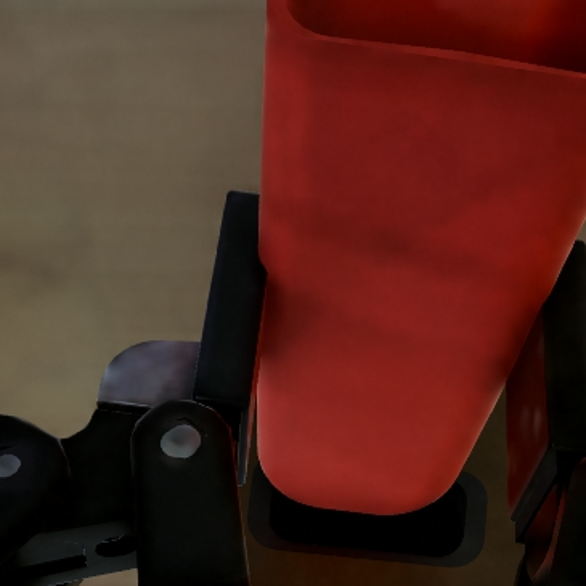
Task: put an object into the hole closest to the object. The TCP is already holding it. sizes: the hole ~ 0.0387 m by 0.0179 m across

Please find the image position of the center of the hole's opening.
(369, 508)

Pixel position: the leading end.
(351, 481)

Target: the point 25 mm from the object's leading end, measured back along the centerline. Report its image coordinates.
(367, 411)

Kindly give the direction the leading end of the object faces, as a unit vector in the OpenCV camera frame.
[-0.11, 0.56, 0.82]

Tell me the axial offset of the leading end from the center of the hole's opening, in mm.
4.7

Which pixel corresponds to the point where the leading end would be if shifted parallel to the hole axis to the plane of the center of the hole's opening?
(348, 493)

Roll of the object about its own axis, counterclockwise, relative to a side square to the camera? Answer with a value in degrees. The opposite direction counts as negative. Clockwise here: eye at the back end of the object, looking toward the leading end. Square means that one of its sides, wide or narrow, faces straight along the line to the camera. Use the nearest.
+8

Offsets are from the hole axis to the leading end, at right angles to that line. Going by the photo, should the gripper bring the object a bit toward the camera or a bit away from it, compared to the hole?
A bit toward the camera, 2.0 mm.

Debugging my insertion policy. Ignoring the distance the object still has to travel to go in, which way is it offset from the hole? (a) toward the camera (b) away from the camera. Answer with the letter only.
b

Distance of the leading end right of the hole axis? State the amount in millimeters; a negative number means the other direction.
-4.8

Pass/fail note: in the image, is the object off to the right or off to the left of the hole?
Off to the left

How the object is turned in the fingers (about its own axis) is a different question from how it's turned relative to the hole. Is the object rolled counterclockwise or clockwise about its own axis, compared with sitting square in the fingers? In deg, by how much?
0 degrees

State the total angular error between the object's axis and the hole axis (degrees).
0
